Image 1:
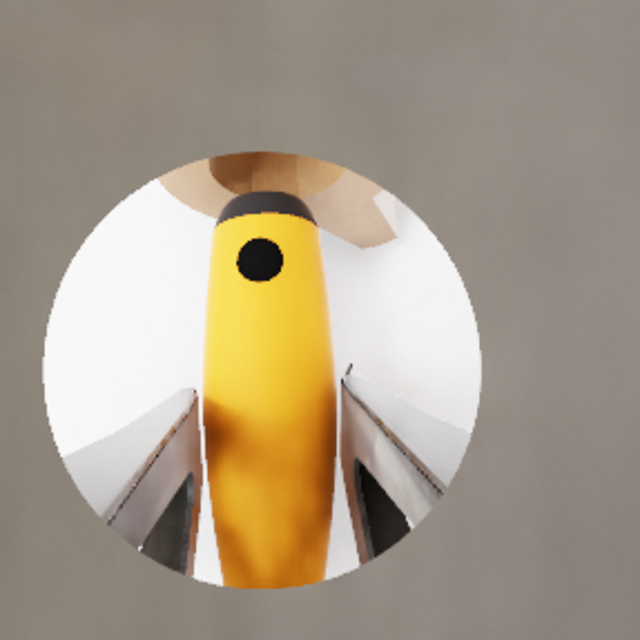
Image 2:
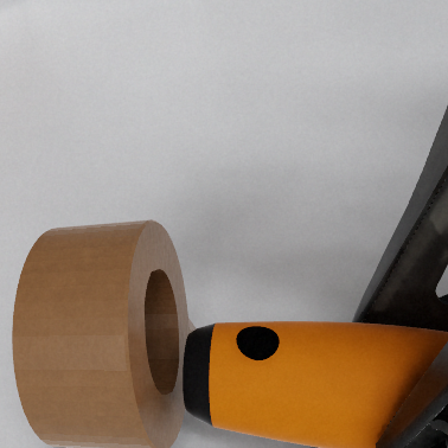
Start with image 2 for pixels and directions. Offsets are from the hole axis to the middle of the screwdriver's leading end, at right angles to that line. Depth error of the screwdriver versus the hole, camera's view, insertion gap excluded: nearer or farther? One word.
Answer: farther

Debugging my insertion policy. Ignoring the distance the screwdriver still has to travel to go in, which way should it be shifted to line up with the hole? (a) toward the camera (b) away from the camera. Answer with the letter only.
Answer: a

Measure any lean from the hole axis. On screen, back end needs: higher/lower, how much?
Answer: Higher, 4°

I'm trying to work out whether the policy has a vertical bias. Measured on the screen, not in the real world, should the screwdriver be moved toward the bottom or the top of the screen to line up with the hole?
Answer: Top

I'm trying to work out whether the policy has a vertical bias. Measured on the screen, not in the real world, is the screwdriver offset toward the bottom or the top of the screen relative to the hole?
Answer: Bottom

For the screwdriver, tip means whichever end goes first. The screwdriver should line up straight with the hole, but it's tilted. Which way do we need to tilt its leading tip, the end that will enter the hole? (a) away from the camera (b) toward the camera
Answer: a

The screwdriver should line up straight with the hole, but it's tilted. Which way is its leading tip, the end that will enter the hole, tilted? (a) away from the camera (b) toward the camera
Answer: b

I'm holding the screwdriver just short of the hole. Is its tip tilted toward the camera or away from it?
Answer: Toward the camera.
